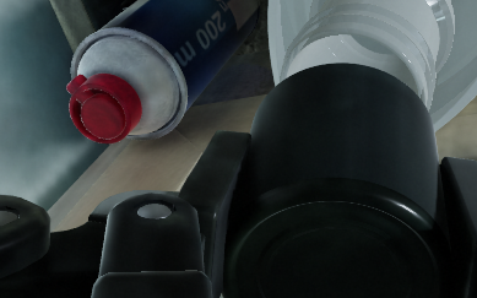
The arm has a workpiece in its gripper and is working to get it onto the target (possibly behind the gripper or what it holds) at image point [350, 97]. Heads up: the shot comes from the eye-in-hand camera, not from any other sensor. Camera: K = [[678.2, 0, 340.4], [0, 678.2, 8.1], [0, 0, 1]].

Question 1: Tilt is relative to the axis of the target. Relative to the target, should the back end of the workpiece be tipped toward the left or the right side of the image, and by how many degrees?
Toward the left side, 10 degrees
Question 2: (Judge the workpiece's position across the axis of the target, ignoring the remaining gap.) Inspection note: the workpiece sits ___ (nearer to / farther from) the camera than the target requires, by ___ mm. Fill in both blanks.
Farther from, 7.5 mm
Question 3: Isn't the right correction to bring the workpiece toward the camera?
Yes
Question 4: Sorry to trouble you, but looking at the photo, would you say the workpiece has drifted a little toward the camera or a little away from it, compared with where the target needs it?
away
